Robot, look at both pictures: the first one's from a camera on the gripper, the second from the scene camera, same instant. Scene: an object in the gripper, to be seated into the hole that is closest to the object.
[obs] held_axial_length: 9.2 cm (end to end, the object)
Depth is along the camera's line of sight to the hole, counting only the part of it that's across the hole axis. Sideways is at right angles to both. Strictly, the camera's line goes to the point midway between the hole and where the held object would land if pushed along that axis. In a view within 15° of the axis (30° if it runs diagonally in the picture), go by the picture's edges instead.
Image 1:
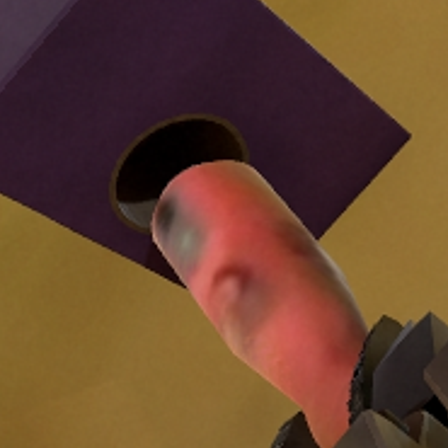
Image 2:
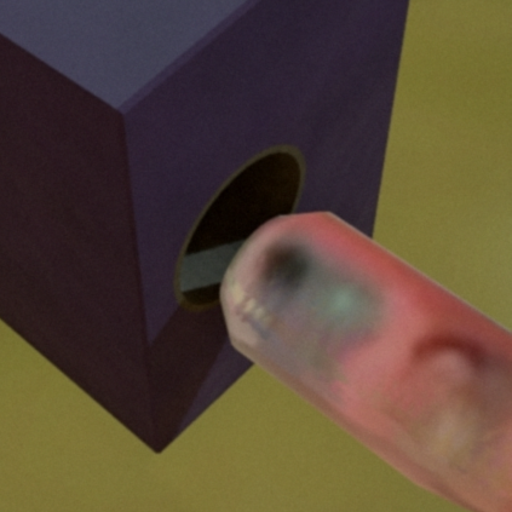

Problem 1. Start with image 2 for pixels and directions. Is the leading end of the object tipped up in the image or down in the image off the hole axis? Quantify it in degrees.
up, 1.2°
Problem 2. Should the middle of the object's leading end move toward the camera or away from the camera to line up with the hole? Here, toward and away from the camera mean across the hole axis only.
toward
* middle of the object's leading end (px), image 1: (199, 196)
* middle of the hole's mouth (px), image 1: (181, 175)
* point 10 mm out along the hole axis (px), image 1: (206, 207)
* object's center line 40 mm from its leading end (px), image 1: (311, 345)
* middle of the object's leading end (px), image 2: (256, 261)
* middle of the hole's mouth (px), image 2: (241, 229)
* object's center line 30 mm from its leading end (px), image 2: (450, 402)
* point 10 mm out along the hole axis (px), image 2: (302, 270)
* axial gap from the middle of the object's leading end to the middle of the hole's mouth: 3.2 mm
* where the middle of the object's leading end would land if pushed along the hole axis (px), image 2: (237, 248)
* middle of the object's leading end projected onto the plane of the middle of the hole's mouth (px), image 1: (191, 186)
